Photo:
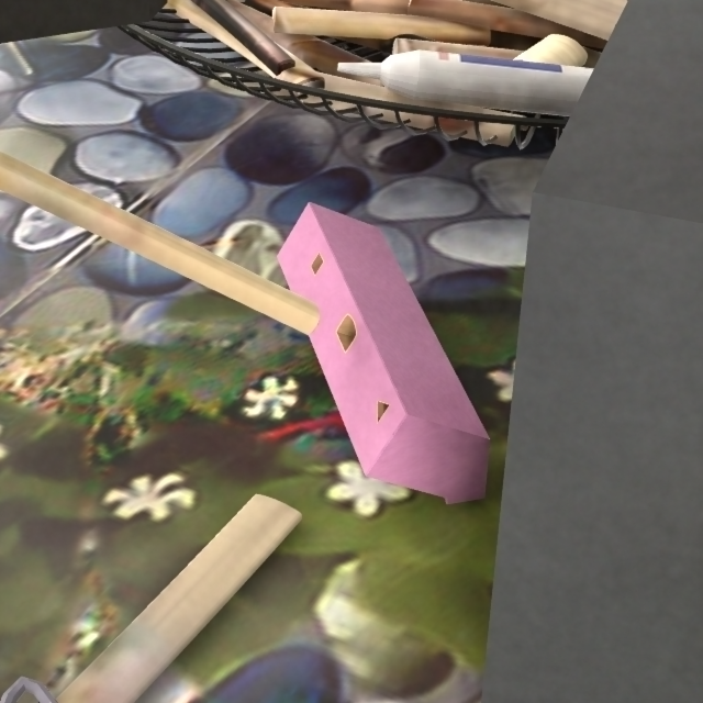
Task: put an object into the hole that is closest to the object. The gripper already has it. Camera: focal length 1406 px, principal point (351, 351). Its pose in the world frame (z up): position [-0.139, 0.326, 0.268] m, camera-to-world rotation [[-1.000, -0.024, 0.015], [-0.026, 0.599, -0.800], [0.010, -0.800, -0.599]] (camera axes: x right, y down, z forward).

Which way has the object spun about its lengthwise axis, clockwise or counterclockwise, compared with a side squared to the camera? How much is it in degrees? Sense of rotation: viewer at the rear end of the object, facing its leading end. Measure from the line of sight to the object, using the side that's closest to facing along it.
25° clockwise
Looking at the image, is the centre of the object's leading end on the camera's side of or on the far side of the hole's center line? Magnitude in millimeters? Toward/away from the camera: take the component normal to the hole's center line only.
2.1 mm to the camera's side
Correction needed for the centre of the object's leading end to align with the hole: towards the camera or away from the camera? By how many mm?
2.1 mm away
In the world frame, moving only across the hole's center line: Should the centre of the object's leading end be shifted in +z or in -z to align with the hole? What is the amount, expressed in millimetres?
1.3 mm -z
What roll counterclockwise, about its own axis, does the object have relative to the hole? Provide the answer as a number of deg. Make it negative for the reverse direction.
0
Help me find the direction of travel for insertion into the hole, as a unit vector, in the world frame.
[-0.83, -0.25, -0.50]
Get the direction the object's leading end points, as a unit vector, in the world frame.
[-0.82, -0.14, -0.56]
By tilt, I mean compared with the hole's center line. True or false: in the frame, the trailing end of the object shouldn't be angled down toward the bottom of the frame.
False
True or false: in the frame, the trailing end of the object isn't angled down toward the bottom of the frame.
True
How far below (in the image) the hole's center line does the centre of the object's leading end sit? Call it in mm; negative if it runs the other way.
-0.6
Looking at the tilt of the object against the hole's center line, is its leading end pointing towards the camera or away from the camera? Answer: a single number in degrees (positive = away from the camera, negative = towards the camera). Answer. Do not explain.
-3
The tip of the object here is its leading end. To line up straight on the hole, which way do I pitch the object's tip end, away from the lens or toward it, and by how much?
Away from the lens, 3°
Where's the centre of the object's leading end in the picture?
(314, 318)
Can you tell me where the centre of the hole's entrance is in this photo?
(347, 331)
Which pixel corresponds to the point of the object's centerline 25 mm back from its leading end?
(239, 283)
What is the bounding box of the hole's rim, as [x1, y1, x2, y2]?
[337, 315, 355, 350]
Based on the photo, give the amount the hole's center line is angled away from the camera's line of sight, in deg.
61
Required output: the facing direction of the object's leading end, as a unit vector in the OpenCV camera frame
[0.81, 0.38, 0.44]
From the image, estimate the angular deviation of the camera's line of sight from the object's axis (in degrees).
66
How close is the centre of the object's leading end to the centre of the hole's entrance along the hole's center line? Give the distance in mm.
12.6 mm
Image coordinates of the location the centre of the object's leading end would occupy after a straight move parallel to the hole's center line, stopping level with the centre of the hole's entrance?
(351, 330)
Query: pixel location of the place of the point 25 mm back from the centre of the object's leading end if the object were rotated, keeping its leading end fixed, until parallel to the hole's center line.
(237, 293)
